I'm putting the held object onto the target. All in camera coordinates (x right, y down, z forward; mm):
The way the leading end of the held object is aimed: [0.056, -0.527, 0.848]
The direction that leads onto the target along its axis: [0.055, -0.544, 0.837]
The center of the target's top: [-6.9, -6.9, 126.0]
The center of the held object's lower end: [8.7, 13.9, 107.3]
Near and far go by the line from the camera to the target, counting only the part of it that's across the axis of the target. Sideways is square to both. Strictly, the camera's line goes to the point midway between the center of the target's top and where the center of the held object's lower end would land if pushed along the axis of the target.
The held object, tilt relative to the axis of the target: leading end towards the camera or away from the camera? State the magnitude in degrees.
1.1 degrees away

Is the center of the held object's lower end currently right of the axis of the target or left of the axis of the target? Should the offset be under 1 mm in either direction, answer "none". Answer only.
Right

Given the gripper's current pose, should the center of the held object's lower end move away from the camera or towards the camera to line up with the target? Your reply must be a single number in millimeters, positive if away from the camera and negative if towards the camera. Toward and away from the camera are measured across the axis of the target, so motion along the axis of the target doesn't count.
-6
